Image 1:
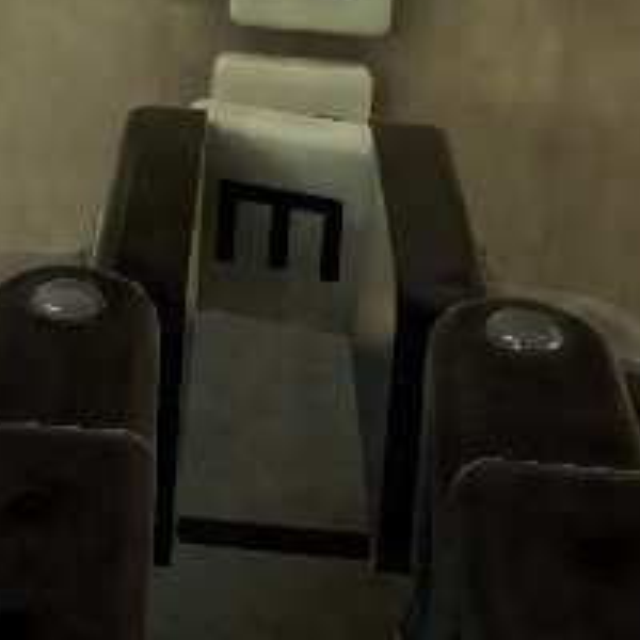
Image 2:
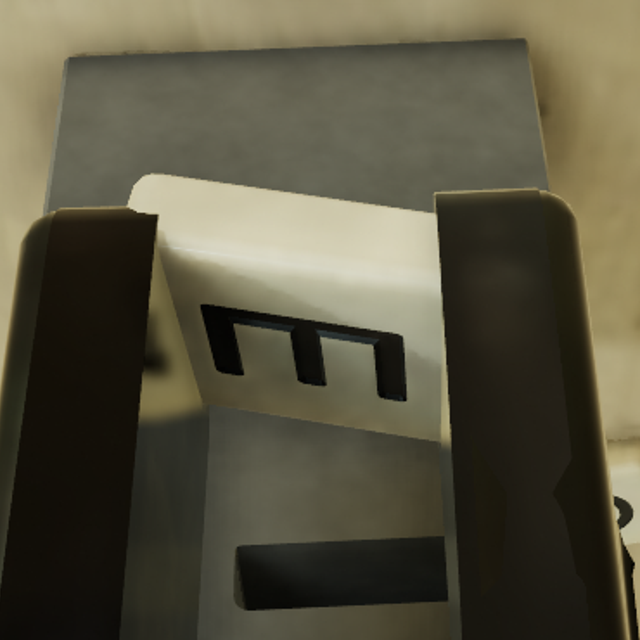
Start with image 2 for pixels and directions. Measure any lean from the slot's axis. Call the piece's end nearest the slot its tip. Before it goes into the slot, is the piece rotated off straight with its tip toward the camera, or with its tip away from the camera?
It's rotated with its tip away from the camera.
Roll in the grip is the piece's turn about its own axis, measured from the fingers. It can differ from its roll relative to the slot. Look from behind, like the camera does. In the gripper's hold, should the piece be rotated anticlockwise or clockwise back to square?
It should be rotated anticlockwise by 12.5 degrees.
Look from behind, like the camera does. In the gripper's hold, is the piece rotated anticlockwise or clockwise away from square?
It's rotated clockwise by 12.5 degrees.
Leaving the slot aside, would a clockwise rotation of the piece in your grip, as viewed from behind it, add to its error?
Yes
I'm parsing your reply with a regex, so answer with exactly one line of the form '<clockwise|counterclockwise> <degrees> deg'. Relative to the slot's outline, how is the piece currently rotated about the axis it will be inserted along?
clockwise 13.5 deg
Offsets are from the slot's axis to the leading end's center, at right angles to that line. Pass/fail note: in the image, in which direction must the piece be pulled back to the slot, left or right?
Right
